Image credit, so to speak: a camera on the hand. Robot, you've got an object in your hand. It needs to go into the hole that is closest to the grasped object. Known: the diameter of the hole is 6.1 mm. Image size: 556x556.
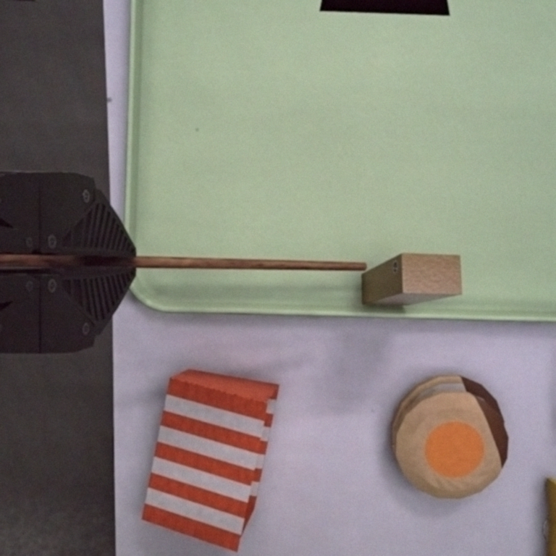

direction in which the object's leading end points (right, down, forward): [0.95, 0.01, 0.30]
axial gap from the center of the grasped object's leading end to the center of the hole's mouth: 14.7 mm
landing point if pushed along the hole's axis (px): (389, 267)
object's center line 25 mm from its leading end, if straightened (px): (323, 265)
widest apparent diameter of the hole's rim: 11 px
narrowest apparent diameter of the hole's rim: 4 px
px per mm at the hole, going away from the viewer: 0.7
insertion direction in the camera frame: [0.99, 0.03, 0.11]

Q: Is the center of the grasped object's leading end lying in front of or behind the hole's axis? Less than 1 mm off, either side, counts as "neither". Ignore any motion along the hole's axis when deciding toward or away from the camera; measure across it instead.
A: behind
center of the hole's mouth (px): (395, 267)
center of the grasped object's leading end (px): (365, 266)

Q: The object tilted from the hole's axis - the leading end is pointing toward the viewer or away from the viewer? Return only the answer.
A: away

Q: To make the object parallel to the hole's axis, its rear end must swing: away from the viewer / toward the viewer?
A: away
